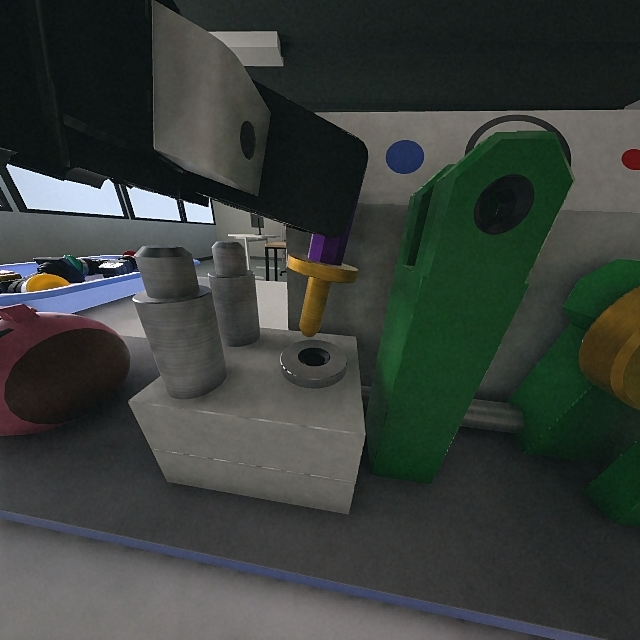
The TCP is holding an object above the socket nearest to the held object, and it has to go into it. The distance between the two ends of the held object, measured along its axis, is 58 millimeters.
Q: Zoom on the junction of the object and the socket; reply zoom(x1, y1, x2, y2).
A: zoom(250, 260, 380, 390)
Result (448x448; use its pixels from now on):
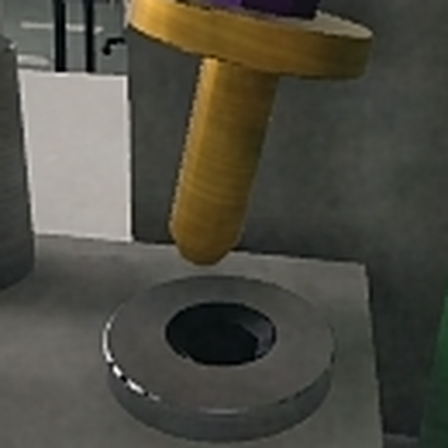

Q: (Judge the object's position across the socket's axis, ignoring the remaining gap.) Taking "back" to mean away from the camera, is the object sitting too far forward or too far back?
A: too far back

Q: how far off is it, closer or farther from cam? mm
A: farther, 3.7 mm
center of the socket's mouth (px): (220, 331)
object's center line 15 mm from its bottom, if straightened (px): (202, 128)

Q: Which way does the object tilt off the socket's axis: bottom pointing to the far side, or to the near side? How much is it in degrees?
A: 1.5° to the near side
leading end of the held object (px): (199, 255)
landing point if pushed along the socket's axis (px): (198, 313)
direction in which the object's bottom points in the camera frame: [-0.22, 0.90, 0.37]
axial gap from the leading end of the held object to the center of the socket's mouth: 0.0077 m
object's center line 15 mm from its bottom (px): (227, 130)

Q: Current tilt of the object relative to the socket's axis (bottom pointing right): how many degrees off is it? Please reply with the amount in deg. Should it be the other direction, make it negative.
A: -10.1

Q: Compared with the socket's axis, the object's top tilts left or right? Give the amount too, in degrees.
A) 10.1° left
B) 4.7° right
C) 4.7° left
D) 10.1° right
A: D

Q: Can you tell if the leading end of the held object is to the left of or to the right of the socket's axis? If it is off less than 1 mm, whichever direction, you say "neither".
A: left
